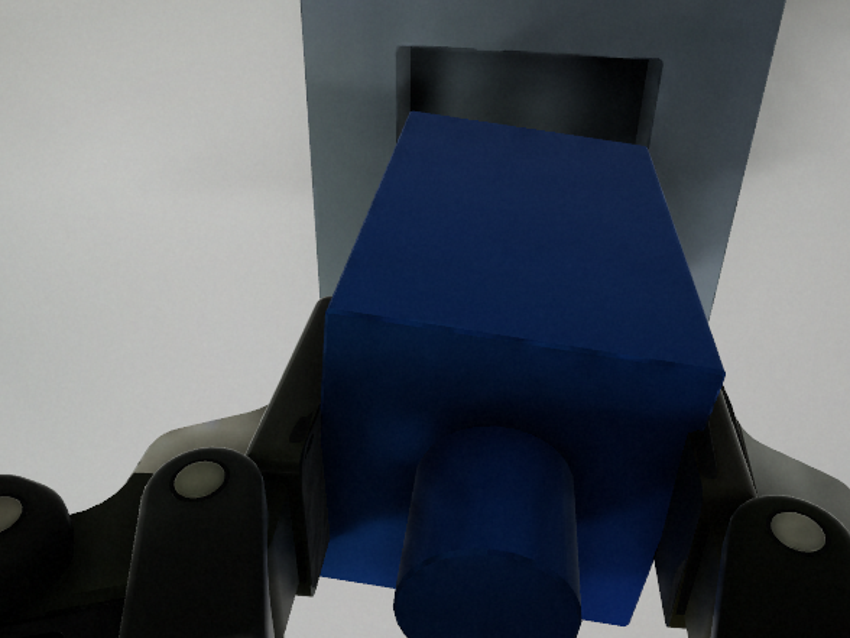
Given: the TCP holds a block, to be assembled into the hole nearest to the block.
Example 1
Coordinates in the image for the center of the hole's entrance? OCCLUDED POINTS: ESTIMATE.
x=517, y=176

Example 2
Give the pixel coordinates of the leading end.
x=508, y=234

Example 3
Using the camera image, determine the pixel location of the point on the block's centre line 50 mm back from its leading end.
x=499, y=389

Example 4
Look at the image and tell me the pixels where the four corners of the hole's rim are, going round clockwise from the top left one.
x=396, y=44, x=662, y=59, x=624, y=290, x=397, y=272

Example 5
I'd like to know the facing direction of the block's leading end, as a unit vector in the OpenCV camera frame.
[0.10, -0.51, 0.85]

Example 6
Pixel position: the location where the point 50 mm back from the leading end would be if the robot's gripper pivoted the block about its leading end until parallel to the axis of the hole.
x=493, y=390

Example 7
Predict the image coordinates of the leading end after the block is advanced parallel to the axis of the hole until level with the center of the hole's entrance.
x=511, y=204

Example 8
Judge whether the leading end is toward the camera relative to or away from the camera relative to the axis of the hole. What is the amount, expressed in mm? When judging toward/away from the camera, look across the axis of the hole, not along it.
away, 6.5 mm

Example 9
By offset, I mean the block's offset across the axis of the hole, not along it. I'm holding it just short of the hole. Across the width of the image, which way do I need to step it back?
To the right.

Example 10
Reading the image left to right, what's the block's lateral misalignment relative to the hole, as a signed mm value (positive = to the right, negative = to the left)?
-0.7 mm

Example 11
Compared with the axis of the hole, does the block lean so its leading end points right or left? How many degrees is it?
left, 1.0°

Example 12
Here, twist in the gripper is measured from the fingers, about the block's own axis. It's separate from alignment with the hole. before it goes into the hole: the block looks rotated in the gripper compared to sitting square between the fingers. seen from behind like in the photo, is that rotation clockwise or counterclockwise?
clockwise

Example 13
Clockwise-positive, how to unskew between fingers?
-6.0°

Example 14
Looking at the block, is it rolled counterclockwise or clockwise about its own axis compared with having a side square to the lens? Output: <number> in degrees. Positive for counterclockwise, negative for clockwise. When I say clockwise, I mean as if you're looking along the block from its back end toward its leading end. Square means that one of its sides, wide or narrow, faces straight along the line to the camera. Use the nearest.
-6.4

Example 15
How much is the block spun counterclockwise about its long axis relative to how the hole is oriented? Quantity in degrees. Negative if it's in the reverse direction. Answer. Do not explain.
-5.6

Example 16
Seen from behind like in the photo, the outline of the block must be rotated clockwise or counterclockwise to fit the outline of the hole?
counterclockwise
